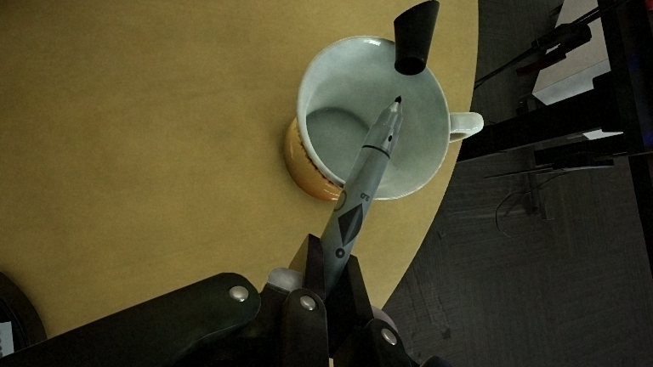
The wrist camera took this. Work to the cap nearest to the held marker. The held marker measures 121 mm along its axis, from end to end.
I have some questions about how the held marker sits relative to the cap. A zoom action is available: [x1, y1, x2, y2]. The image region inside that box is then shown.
[330, 50, 460, 180]
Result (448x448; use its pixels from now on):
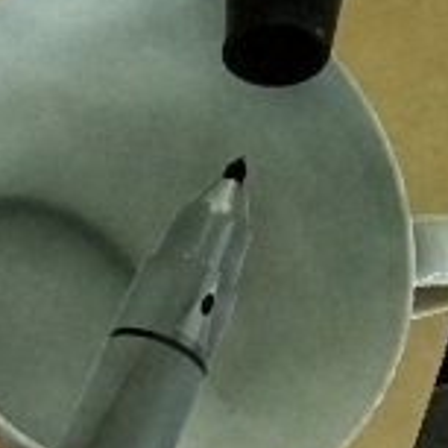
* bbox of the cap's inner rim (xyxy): [228, 23, 322, 84]
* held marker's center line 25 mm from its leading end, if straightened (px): (210, 305)
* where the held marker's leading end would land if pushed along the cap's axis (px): (263, 60)

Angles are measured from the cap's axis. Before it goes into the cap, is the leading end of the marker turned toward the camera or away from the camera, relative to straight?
away

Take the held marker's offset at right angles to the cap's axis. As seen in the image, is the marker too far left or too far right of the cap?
Too far left

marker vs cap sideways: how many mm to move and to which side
1.4 mm, right

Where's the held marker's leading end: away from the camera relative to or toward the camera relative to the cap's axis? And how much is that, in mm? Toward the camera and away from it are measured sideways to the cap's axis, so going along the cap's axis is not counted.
1.5 mm away

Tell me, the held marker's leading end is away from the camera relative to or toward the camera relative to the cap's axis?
away
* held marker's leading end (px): (243, 154)
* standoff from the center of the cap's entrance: 16.3 mm

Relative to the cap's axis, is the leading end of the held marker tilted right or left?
right

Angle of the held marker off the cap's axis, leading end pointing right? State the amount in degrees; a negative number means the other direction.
9
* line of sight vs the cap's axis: 53 deg
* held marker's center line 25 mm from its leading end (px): (184, 290)
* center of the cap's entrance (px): (274, 55)
